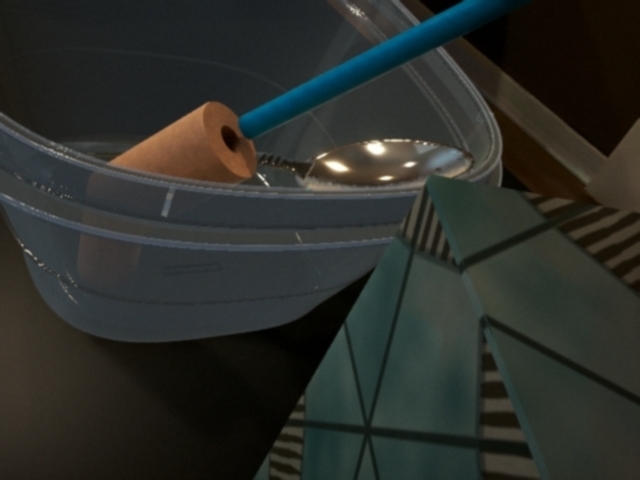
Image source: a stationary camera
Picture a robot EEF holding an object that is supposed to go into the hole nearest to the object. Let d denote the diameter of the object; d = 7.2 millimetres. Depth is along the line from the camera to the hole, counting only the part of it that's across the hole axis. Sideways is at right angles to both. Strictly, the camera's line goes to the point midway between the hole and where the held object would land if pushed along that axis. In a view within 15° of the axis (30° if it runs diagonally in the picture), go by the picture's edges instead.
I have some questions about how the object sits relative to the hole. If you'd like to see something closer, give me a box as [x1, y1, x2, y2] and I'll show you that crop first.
[170, 40, 330, 200]
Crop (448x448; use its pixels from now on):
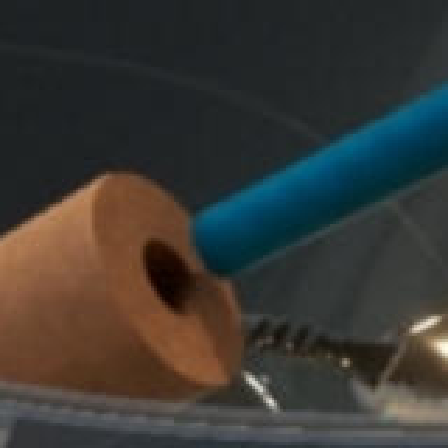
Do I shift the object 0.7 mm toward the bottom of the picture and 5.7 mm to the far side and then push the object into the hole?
No. That move goes the wrong way. Tilt the object's tail end 2° toward the top of the picture, pivoting on its leading end. Shift the object 0.7 mm toward the bottom of the picture and 5.7 mm to the near side. Then slide it straight in.
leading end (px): [207, 250]
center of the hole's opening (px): [171, 278]
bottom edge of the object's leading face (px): [224, 282]
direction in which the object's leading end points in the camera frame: [-0.85, 0.33, 0.41]
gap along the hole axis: 2.2 mm
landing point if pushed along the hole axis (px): [190, 260]
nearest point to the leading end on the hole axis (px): [188, 268]
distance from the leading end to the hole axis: 5.7 mm
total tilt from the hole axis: 2°
